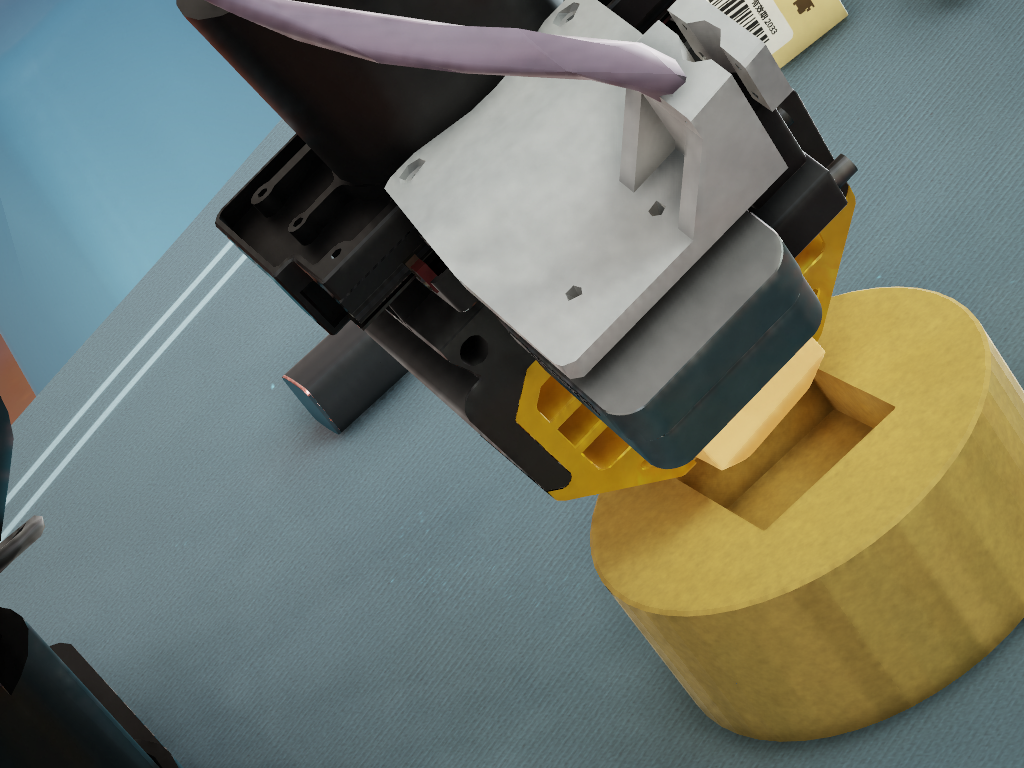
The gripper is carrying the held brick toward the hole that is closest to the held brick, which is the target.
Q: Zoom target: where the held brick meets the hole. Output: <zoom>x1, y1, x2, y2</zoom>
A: <zoom>530, 250, 990, 710</zoom>
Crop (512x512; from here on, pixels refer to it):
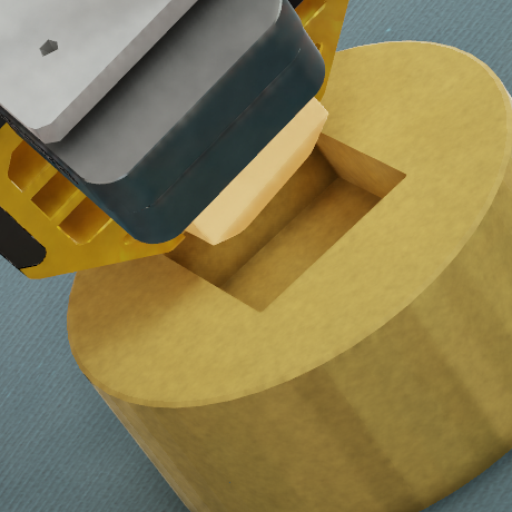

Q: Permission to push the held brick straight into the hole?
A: Not yet. Swing the held brick's upper end 7 degrees to the right, pivoting on its leading end. Move the held brick 10.0 mm nearer to the camera. Then guide it straight in.

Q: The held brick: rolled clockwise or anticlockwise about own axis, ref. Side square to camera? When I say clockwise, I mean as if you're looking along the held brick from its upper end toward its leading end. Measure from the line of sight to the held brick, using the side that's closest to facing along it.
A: anticlockwise

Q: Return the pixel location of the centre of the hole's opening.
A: (282, 215)

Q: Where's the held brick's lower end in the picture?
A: (245, 175)

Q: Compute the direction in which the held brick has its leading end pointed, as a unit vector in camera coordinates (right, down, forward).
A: [0.63, 0.63, 0.45]

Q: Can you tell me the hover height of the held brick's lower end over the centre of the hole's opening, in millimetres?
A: 5.5

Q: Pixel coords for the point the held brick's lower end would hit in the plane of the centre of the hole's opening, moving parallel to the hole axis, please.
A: (259, 196)
